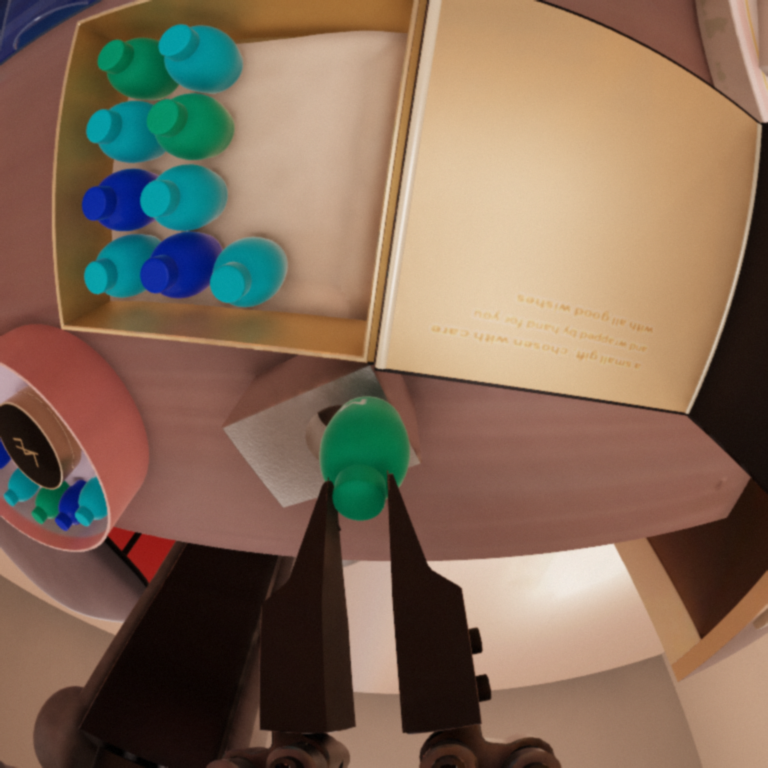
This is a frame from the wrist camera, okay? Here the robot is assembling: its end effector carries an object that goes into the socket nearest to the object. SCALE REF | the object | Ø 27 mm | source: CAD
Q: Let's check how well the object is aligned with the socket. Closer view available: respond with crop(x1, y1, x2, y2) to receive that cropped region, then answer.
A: crop(270, 300, 530, 560)
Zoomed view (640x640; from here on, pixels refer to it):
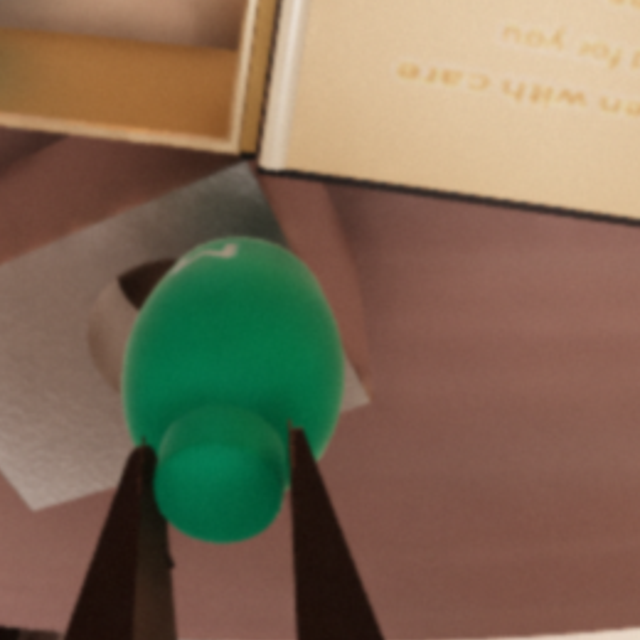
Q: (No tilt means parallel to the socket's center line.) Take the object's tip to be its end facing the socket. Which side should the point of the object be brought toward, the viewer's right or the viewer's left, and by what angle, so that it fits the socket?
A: The viewer's left, 2°
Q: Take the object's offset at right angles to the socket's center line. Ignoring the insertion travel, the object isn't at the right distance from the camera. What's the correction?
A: Move it farther from the camera.
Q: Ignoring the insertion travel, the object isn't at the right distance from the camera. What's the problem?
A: It's too close to the camera.
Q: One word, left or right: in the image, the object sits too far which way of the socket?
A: right
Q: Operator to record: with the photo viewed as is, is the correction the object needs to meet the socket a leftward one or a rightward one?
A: Leftward
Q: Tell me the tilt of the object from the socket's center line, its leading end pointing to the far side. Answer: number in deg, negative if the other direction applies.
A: +6
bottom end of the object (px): [242, 311]
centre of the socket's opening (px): [184, 344]
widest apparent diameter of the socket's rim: 196 px
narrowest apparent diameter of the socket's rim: 159 px
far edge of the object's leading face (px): [231, 382]
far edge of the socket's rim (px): [176, 419]
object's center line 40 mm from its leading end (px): [218, 492]
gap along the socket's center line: 1.00 cm
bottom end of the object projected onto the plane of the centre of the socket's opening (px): [245, 274]
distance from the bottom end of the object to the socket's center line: 1.59 cm
